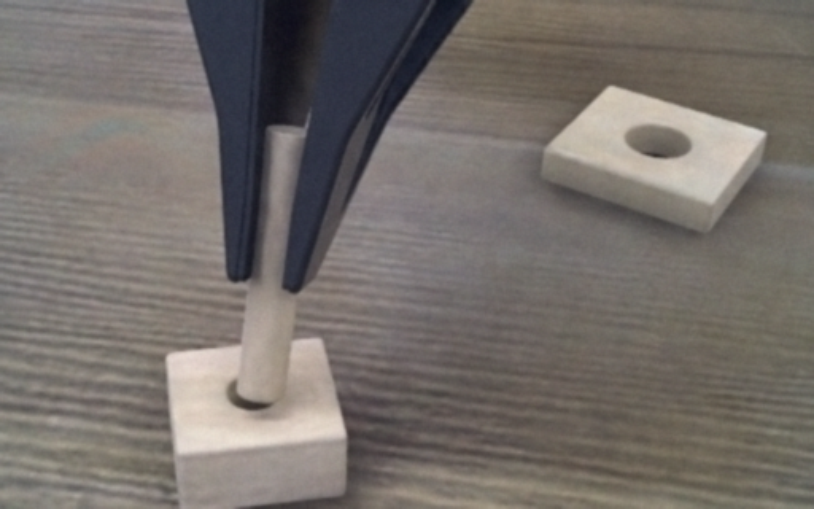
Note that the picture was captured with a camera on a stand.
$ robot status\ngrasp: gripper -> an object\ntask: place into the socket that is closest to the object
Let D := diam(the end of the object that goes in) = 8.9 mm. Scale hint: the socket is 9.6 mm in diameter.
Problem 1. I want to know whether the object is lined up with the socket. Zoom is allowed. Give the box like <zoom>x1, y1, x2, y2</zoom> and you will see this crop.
<zoom>90, 199, 400, 509</zoom>
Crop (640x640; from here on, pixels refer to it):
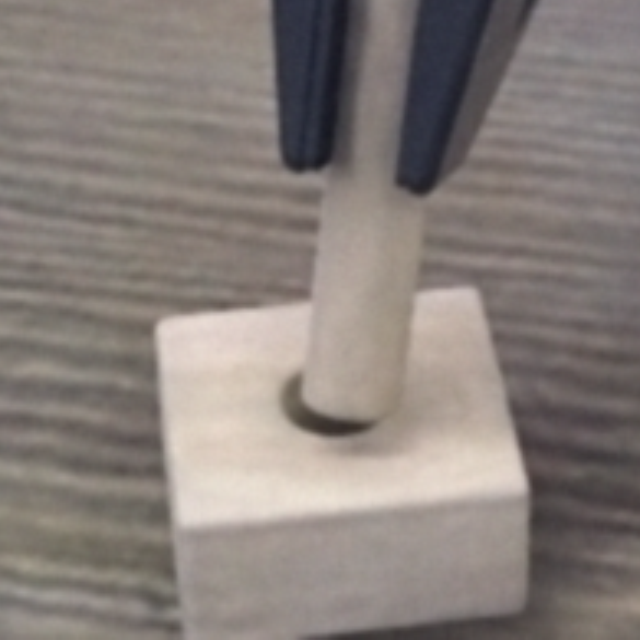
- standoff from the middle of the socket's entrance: 2.4 mm
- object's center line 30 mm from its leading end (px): [388, 75]
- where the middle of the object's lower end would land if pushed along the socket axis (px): [351, 425]
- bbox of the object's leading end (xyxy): [300, 385, 401, 424]
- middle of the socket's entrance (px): [337, 395]
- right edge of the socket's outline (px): [392, 393]
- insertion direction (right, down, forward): [-0.05, 0.81, 0.58]
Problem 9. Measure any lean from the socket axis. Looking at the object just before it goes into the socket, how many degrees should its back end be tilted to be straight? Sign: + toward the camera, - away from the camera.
+20°
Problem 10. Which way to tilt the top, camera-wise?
Toward the camera.
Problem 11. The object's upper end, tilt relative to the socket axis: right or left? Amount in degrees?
right, 7°
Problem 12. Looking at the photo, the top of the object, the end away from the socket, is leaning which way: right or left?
right
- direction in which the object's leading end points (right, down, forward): [-0.13, 0.96, 0.25]
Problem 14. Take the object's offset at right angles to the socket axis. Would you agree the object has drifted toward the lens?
Yes
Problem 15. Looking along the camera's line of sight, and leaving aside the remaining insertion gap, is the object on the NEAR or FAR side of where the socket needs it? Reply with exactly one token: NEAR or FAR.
NEAR
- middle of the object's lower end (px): [351, 404]
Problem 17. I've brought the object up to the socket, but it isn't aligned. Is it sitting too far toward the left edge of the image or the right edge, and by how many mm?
The right edge, 1.2 mm
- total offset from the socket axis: 4.2 mm
